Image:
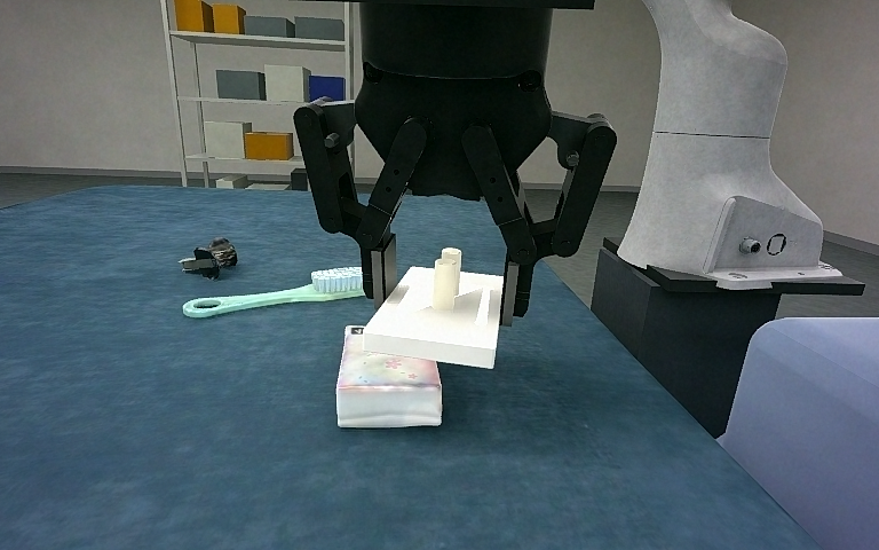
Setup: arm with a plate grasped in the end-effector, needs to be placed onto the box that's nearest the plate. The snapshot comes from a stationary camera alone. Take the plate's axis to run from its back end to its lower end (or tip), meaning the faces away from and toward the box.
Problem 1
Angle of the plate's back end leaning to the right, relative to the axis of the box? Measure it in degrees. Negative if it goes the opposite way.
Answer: 1

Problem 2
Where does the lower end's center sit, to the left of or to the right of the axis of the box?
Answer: right

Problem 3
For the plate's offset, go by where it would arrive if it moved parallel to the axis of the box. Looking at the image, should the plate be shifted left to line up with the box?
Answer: Yes

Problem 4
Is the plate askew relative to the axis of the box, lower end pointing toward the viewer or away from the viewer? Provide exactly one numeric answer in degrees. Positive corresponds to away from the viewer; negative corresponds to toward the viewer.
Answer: 1

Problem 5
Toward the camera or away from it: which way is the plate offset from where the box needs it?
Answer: Toward

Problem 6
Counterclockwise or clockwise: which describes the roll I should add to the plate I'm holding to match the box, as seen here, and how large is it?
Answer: Counterclockwise, 16°.

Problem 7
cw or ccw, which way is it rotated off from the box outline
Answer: cw

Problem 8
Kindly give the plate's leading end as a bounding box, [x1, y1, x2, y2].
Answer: [361, 281, 503, 369]

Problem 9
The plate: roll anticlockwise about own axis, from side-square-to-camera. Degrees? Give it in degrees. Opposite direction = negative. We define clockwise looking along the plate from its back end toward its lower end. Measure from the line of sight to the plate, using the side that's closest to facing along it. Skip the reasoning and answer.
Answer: -8

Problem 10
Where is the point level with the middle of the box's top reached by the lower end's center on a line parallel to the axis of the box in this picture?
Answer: (441, 358)

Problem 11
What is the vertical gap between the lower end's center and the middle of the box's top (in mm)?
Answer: 24.8 mm

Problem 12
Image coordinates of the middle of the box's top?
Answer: (388, 351)

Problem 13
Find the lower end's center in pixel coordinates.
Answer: (444, 316)
